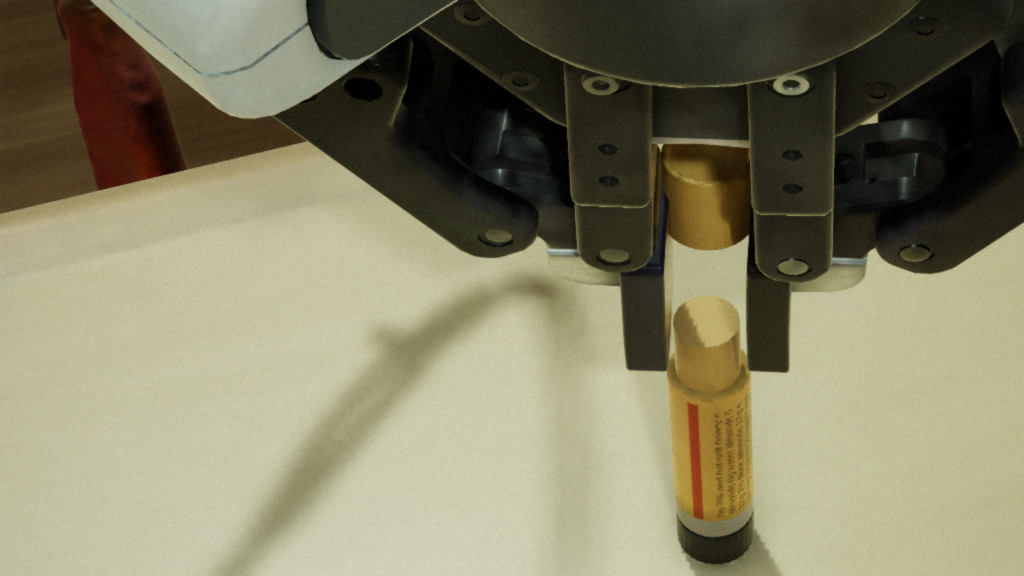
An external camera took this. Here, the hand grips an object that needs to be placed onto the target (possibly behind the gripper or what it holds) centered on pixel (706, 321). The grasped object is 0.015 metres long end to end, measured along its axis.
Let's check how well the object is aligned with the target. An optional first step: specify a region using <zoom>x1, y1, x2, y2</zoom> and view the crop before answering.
<zoom>570, 170, 860, 460</zoom>
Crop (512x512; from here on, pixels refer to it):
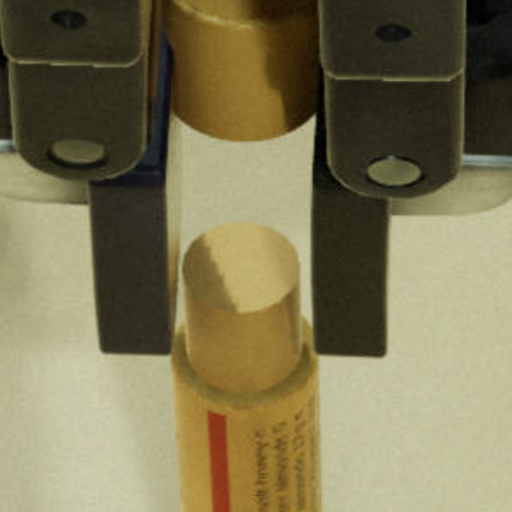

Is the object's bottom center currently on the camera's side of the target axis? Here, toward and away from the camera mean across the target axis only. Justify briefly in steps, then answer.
Bottom at (245, 86), target at (240, 266)
Gap along the axis ≈ 28.7 mm
Pushed straight on, it lands at (253, 280)
Its miss has a component of 14.0 px towards the camera
Scale that way ≈ 7.85 px/mm
Offset = 14.0 / 7.85 = 1.8 mm
So: Yes

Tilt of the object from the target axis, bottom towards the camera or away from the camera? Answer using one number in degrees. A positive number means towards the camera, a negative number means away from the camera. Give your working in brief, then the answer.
Bottom at (245, 86)
10 mm back along its center line: (244, 9)
If it were straight, that would be at (241, 13)
The difference has a component of 4.4 px away from the camera
At about 8.01 px/mm, that's 4.4 / 8.01 = 0.5 mm
Its top leans asin(0.5 / 10) = 3° that way, so its bottom points towards the camera
So: 3

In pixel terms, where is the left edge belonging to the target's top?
(181, 269)

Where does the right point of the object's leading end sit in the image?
(327, 83)

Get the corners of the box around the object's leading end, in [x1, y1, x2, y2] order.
[163, 28, 327, 144]

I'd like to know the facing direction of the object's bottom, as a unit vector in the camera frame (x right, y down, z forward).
[0.06, 0.69, 0.72]

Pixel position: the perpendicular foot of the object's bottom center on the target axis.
(231, 72)
